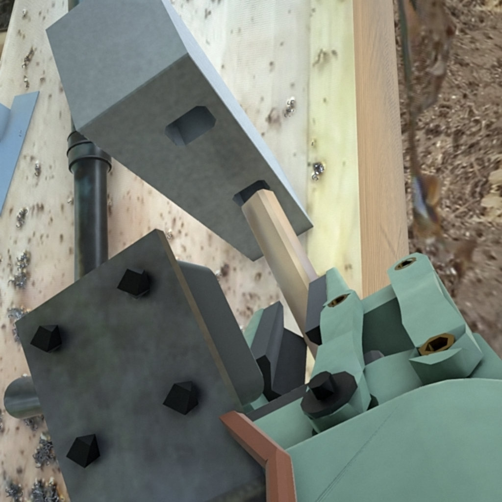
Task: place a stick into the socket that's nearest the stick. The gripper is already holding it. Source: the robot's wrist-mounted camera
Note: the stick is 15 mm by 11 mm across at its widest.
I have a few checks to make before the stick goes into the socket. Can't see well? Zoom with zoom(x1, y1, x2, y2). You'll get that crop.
zoom(170, 140, 340, 310)
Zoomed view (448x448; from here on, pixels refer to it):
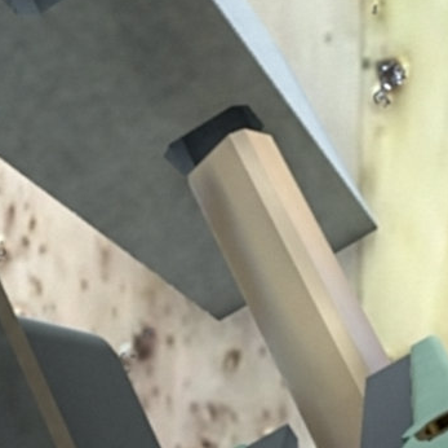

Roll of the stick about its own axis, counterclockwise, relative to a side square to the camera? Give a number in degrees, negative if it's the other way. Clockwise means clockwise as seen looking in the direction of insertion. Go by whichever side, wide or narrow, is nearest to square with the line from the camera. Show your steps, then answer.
Across its leading end, its midline runs from (202, 186) to (257, 132)
Square to the camera, that would run from (191, 179) to (268, 140)
So it's rolled about 32° counterclockwise
Answer: 32

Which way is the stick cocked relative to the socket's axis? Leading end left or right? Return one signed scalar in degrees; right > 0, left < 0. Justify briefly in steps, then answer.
Leading end at (229, 160)
30 mm back along its center line: (301, 302)
If it were straight, that would be at (300, 302)
The difference has a component of 0.9 px right
At about 6.15 px/mm, that's 0.9 / 6.15 = 0.1 mm
Its back end leans asin(0.1 / 30) = 0° that way
Answer: 0

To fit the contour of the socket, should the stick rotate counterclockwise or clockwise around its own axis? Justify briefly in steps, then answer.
Across its leading end, its midline runs from (202, 186) to (257, 132)
Matched to the socket, that would run from (193, 182) to (266, 137)
So it's rolled about 23° counterclockwise
Answer: clockwise

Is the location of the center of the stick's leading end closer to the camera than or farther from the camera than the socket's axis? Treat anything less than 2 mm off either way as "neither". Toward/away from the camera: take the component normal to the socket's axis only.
closer

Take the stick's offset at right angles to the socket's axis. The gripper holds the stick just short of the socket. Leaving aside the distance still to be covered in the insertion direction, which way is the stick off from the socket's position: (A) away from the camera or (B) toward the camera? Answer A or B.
B

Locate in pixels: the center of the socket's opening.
(214, 140)

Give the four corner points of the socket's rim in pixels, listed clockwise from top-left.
(157, 151), (243, 98), (268, 130), (187, 179)

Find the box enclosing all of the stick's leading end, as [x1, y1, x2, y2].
[180, 127, 278, 190]

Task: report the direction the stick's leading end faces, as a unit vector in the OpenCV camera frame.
[-0.39, -0.82, 0.42]

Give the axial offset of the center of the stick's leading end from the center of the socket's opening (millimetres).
7.2

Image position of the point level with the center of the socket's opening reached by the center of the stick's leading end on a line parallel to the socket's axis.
(213, 128)
